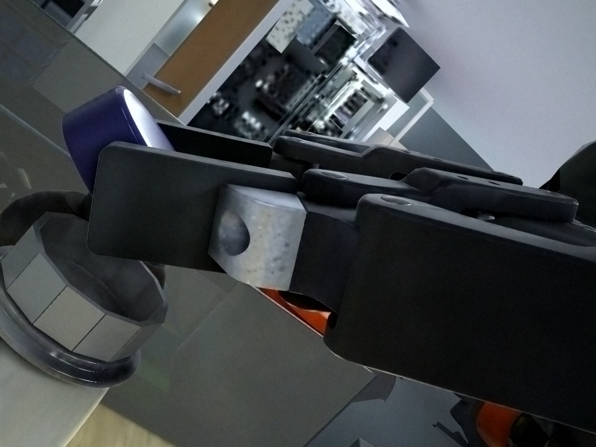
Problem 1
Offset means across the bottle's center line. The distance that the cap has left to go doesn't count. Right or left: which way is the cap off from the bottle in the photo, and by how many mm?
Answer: Left, 8.8 mm
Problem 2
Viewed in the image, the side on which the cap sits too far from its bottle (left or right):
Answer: Left
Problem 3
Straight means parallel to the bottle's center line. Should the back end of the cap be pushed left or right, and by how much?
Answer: Left, 18°
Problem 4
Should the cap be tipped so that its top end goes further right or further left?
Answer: left
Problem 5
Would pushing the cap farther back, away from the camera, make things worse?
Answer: Yes
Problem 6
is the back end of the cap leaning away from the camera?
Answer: yes
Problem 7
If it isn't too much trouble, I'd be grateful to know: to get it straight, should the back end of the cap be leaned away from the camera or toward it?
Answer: Toward
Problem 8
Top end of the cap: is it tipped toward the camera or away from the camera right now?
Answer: away
